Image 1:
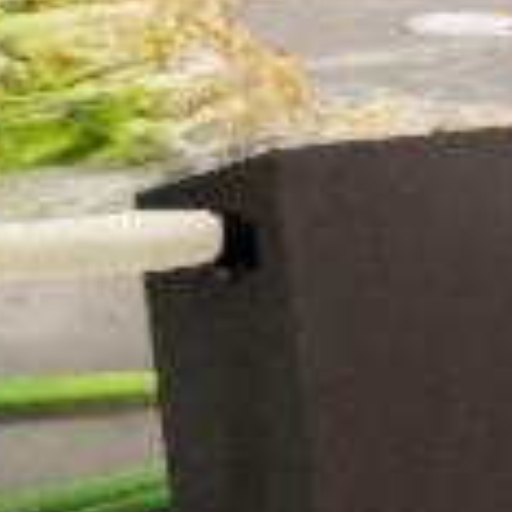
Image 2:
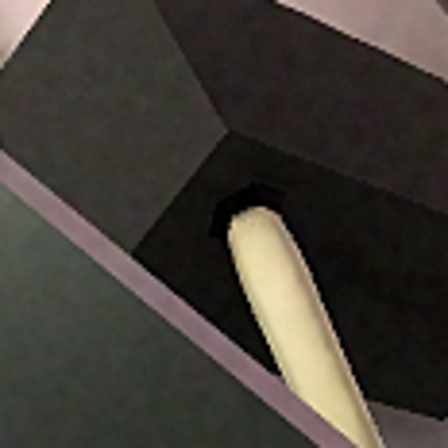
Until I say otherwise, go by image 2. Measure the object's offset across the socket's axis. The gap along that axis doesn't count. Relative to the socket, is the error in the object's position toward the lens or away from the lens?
Toward the lens
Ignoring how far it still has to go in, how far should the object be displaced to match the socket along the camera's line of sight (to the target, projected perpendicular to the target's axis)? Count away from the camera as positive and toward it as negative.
+2.0 mm
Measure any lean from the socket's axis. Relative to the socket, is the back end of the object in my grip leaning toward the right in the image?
No
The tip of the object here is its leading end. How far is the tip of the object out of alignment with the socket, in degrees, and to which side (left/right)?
4 degrees, right
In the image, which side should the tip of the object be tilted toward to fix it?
Left
